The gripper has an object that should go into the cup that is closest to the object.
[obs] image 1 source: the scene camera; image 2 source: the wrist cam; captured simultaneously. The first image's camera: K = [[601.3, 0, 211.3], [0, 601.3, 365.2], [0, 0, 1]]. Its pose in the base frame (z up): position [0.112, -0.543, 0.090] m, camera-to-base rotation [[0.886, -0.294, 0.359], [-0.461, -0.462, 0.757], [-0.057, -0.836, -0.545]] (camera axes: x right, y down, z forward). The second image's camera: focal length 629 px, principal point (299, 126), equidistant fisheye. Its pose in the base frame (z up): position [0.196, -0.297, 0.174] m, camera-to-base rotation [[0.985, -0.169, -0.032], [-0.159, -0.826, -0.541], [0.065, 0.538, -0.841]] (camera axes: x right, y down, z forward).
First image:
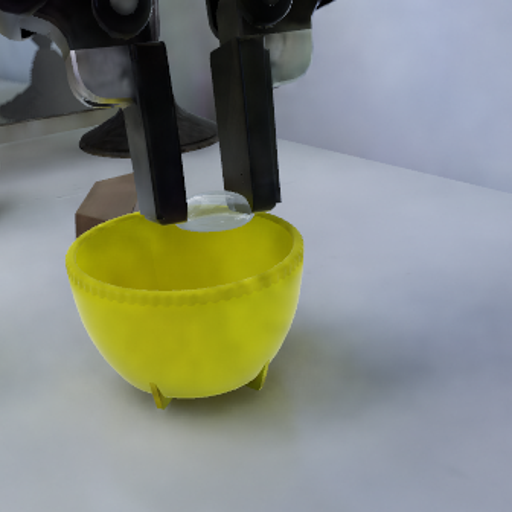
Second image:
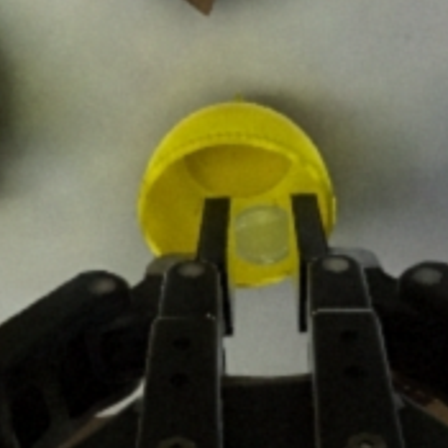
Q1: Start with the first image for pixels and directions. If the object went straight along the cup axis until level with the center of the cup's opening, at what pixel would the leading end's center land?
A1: (215, 237)

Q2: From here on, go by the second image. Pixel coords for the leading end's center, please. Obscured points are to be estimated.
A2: (263, 230)

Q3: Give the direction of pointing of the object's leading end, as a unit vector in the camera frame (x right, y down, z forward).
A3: [-0.07, -0.44, 0.89]

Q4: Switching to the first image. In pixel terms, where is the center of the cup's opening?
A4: (184, 241)

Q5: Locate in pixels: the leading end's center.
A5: (214, 223)

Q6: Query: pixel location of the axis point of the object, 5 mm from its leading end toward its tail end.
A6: (212, 202)

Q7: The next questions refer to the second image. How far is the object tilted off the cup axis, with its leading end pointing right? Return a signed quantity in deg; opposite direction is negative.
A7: 0

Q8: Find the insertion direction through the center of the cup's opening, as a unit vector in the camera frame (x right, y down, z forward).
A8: [-0.06, -0.54, 0.84]

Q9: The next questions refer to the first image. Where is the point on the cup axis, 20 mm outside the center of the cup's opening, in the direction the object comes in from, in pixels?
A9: (177, 158)

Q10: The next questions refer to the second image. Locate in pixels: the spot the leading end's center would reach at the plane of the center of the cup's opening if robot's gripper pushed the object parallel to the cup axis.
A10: (263, 222)

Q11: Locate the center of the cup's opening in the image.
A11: (236, 220)

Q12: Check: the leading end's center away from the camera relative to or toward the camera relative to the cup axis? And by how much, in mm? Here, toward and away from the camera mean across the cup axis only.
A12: 0.4 mm away

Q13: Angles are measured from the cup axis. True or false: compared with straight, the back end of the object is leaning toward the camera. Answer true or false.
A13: true

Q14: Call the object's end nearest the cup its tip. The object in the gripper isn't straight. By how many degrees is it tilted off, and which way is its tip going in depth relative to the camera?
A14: 6°, tip away from the camera

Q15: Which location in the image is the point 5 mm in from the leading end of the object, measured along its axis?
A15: (263, 240)

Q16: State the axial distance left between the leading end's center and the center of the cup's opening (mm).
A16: 3.6

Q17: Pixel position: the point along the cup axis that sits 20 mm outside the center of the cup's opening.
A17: (235, 270)

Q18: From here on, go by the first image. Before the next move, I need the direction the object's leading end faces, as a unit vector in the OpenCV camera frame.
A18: [0.08, 0.89, 0.45]

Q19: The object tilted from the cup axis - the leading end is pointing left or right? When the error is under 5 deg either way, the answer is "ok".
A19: ok
